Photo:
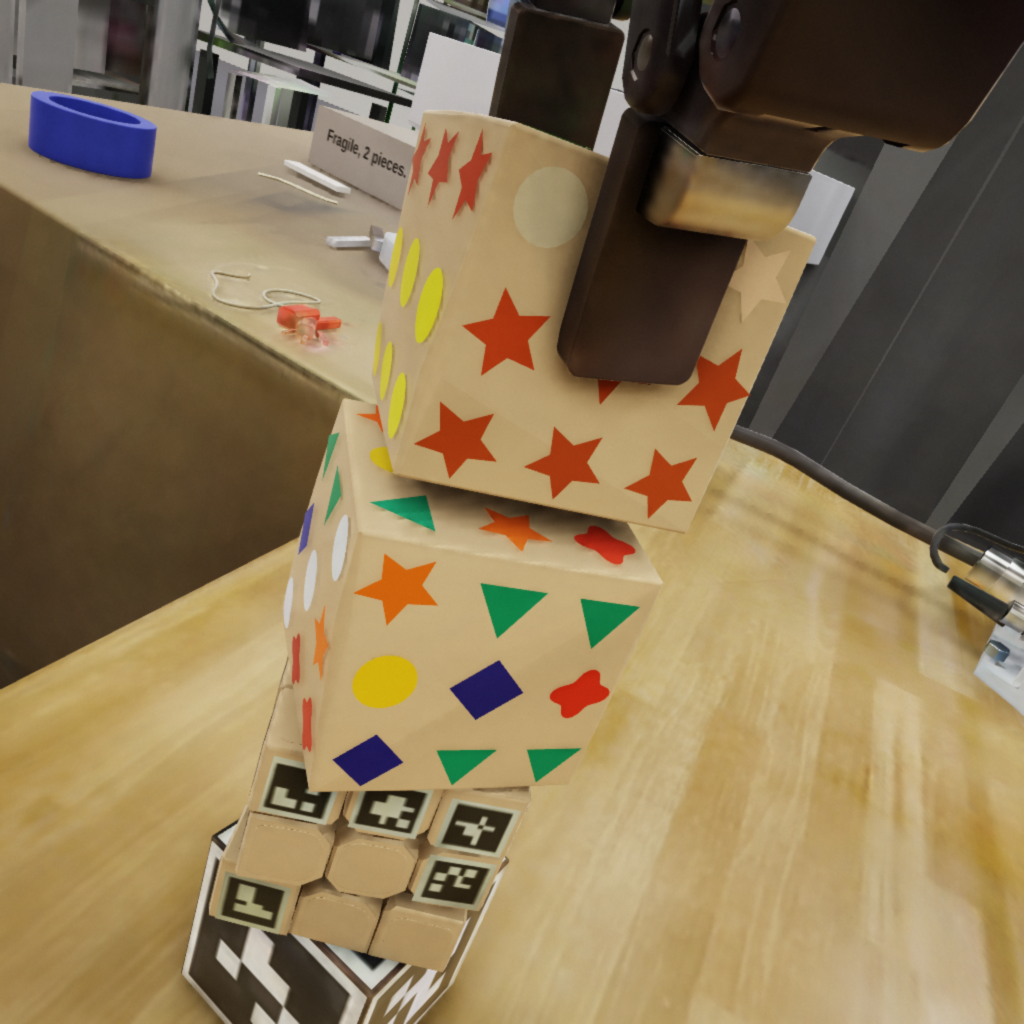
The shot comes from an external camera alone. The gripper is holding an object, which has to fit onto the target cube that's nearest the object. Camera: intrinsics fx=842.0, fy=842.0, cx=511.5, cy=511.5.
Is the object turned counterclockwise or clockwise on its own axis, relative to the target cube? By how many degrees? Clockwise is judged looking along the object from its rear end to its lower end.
Clockwise, 1°
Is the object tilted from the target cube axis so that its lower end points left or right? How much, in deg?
Right, 1°
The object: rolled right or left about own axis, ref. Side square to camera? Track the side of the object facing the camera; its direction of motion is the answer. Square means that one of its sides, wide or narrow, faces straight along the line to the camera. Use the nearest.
Right
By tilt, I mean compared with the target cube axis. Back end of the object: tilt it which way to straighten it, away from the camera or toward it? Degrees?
Toward the camera, 4°
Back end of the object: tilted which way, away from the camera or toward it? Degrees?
Away from the camera, 4°
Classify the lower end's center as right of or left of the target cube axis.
Right
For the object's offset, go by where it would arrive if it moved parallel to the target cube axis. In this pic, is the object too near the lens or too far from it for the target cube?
Too far
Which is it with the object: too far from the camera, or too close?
Too far from the camera, 4.9 mm.
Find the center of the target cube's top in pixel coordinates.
(492, 477)
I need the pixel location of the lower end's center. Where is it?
(513, 451)
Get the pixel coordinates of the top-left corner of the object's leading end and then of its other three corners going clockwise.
(367, 378), (594, 432), (687, 539), (391, 480)
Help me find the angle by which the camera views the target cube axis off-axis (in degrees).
66°
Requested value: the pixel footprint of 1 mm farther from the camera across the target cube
2.0
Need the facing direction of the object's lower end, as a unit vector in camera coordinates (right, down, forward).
[-0.30, 0.88, 0.36]
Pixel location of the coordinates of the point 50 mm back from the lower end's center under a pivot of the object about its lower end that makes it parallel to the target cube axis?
(600, 201)
